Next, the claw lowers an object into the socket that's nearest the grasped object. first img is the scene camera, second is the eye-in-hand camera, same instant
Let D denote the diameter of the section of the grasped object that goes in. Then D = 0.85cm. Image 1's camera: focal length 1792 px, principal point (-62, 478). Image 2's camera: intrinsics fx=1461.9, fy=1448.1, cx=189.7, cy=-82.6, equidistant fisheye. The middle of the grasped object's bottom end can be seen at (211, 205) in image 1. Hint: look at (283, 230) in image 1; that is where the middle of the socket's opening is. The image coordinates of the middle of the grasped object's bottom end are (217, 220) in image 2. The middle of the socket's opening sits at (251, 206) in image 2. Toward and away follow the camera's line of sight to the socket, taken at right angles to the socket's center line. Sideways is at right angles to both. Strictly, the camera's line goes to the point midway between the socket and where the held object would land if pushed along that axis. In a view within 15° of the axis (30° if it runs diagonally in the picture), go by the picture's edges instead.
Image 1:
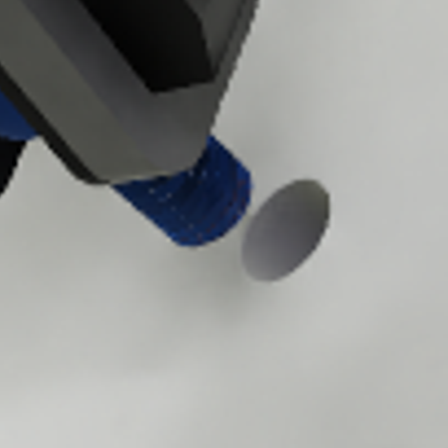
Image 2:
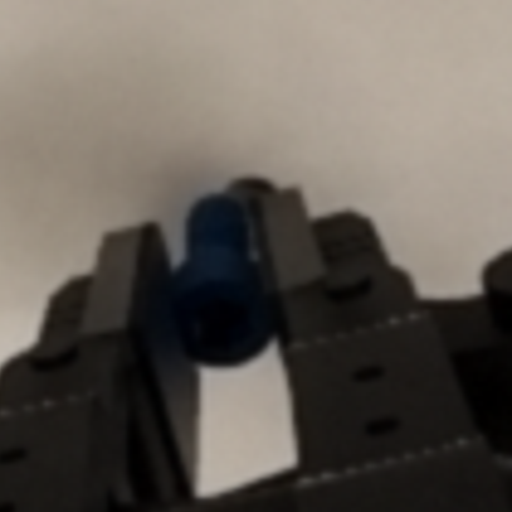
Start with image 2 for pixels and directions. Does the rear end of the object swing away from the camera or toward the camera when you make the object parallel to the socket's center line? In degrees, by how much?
Away, 3°
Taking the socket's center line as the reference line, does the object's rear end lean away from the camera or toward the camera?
Toward
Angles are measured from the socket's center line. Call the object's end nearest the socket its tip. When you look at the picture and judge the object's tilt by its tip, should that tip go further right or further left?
The tip should go further right.
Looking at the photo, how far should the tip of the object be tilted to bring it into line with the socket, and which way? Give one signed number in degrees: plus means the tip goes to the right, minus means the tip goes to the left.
7°
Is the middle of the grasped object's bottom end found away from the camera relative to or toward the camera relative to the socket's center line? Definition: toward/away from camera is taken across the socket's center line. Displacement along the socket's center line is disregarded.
Away
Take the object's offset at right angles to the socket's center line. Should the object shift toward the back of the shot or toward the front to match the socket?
Toward the front
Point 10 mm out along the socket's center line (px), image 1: (198, 170)
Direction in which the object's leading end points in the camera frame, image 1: [0.67, 0.40, 0.63]
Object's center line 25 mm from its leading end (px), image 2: (223, 314)
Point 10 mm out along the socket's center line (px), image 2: (245, 242)
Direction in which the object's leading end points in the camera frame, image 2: [-0.01, -0.26, 0.96]
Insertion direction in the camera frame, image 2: [0.11, -0.30, 0.95]
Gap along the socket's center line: 4 mm
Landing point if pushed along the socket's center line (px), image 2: (220, 205)
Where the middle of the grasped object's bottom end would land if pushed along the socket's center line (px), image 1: (247, 230)
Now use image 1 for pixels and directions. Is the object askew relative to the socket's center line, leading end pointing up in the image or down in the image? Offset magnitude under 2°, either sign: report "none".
Down
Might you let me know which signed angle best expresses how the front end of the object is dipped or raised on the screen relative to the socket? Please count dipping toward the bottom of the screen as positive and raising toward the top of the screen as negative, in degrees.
+4°
